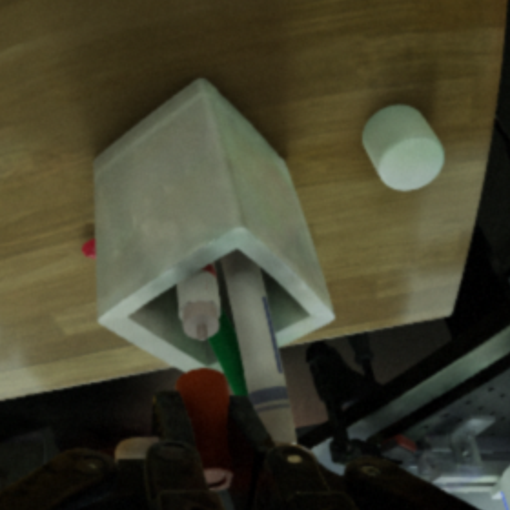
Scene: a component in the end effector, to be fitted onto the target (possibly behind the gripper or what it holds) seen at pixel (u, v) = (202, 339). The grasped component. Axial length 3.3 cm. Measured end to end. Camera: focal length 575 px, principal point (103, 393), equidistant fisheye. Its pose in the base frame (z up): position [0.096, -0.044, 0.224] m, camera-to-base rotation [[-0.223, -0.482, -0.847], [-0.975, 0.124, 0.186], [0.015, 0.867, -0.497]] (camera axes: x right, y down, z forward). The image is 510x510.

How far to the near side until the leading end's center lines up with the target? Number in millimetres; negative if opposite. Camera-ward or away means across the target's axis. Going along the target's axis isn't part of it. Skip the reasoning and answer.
-4
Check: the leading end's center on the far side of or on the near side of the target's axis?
near side
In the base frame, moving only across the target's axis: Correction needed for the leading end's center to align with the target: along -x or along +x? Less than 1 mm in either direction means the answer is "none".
-x
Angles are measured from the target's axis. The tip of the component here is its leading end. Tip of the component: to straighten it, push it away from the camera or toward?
Toward
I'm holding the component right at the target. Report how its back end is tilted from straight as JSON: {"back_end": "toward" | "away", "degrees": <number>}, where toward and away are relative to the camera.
{"back_end": "toward", "degrees": 7}
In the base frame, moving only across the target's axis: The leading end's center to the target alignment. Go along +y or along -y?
-y
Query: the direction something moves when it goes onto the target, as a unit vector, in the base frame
[0.00, 0.00, -1.00]
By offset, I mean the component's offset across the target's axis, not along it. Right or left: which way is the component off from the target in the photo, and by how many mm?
Left, 2 mm
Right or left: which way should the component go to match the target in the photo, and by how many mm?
Right, 2 mm
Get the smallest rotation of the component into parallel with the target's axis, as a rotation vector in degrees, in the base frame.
[0, -7, 0]
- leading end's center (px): (201, 384)
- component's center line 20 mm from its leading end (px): (207, 440)
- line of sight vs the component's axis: 53°
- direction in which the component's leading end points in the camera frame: [0.02, -0.80, 0.60]
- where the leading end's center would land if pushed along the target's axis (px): (195, 333)
